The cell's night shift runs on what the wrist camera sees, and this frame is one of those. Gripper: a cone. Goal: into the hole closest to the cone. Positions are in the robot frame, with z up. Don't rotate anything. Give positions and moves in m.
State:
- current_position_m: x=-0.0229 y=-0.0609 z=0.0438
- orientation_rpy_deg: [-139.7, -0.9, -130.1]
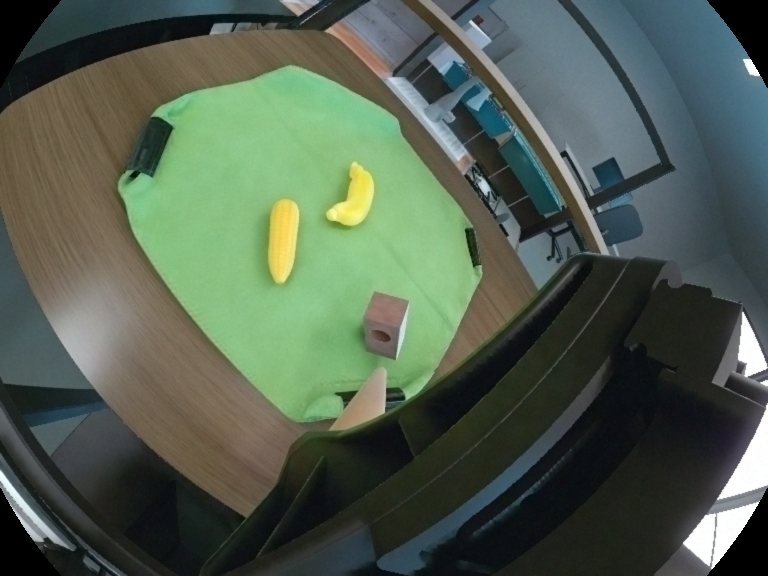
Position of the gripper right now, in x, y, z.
x=-0.0229 y=-0.0609 z=0.0438
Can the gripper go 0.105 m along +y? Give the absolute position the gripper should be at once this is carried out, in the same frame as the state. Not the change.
x=-0.0229 y=0.0441 z=0.0438
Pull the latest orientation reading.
[-139.7, -0.9, -130.1]
